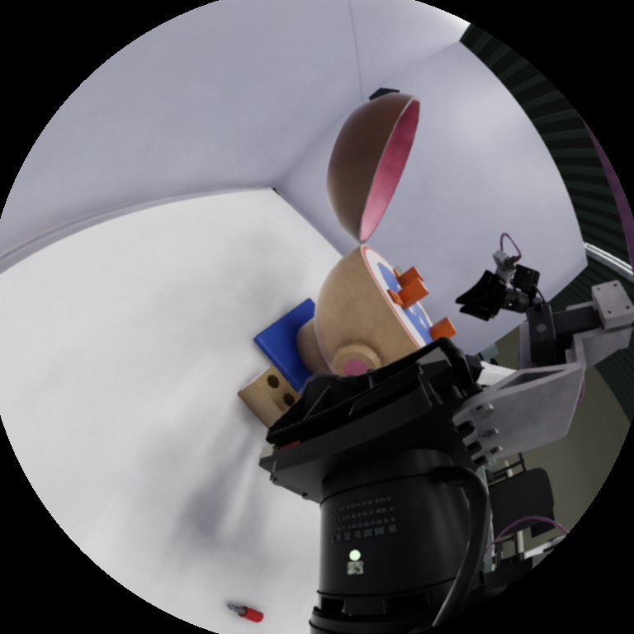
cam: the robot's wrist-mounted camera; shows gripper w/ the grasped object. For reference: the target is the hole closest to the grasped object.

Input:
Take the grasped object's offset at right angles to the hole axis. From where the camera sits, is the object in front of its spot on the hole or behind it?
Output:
in front

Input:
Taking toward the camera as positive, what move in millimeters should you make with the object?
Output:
-4 mm
